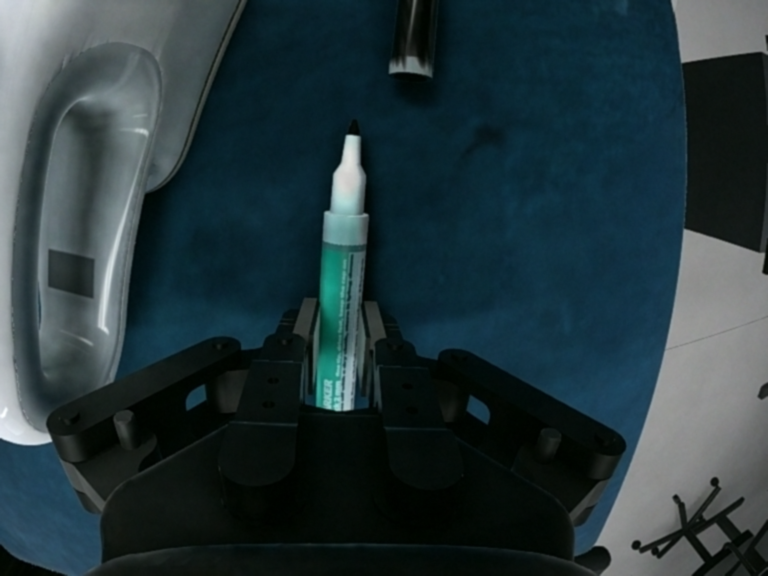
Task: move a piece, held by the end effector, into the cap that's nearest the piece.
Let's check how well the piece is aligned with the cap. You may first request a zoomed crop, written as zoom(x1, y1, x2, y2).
zoom(230, 20, 430, 220)
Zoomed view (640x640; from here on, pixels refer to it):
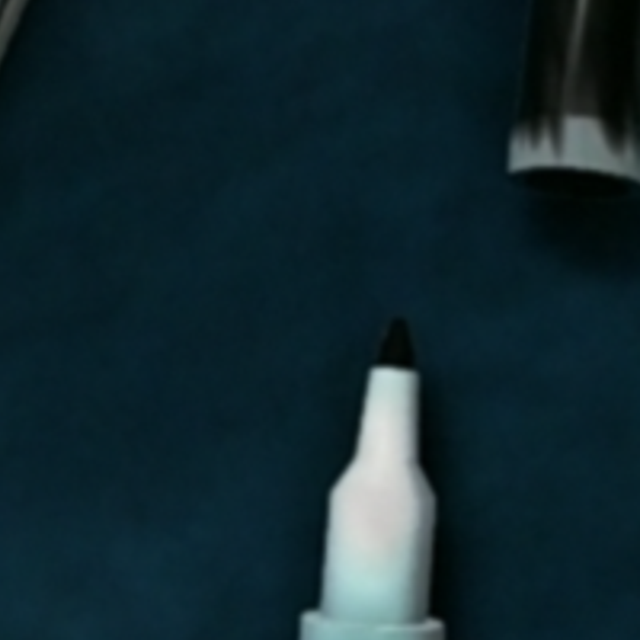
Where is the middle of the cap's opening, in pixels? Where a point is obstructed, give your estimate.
(577, 185)
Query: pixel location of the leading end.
(399, 319)
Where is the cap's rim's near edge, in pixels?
(582, 172)
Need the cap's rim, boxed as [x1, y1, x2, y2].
[521, 171, 632, 198]
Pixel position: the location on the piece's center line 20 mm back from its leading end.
(383, 495)
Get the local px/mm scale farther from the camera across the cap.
2.1
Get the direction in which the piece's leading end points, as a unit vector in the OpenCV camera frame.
[0.09, -0.95, -0.29]
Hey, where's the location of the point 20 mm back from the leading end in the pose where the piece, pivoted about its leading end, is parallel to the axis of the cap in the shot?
(383, 495)
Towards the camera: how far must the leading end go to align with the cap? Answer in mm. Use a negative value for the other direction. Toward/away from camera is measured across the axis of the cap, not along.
-1.3
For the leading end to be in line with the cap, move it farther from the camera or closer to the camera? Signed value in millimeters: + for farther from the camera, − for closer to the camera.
+1.3
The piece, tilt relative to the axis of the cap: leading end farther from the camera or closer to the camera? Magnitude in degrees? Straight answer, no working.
0.6° farther
